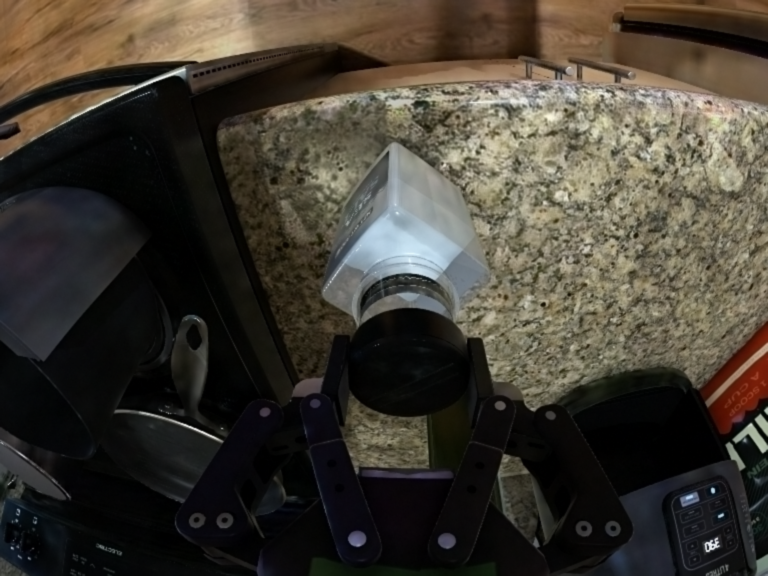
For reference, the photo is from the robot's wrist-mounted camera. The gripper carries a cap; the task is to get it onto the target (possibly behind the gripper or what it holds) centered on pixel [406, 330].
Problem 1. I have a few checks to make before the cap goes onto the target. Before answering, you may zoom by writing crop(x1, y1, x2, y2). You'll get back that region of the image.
crop(300, 240, 510, 450)
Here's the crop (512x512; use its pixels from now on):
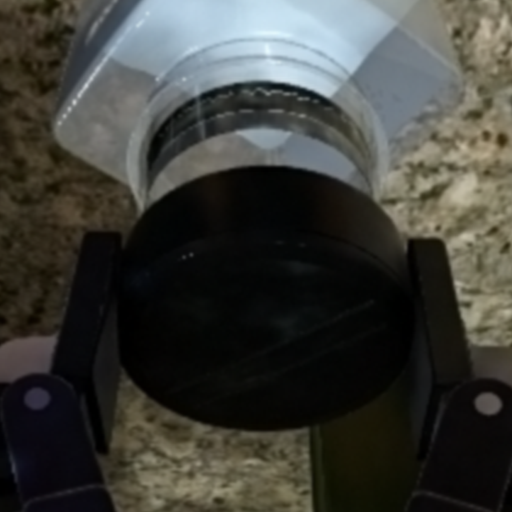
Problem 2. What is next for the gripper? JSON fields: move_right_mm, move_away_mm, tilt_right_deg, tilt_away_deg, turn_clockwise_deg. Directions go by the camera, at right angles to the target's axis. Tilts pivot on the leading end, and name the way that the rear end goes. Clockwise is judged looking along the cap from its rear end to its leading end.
{"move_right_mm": -0.6, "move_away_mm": -3.2, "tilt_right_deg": 1, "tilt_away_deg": -1, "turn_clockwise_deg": 0}
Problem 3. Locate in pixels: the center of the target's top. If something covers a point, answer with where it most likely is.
(259,220)
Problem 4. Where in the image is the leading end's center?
(264,271)
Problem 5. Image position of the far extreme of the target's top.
(262,303)
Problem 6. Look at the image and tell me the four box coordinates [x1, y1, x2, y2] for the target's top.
[137, 121, 382, 303]
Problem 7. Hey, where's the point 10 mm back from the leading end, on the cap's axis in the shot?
(264,310)
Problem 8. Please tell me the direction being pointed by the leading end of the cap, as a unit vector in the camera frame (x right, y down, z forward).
[0.04, -0.60, 0.80]
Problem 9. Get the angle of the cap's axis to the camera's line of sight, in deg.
46
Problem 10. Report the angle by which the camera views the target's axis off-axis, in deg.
43
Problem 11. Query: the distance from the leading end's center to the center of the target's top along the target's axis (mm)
11.2
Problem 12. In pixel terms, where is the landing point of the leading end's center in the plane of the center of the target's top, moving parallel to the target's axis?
(263,232)
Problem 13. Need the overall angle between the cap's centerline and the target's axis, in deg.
1
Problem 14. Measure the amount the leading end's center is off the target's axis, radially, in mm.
3.2
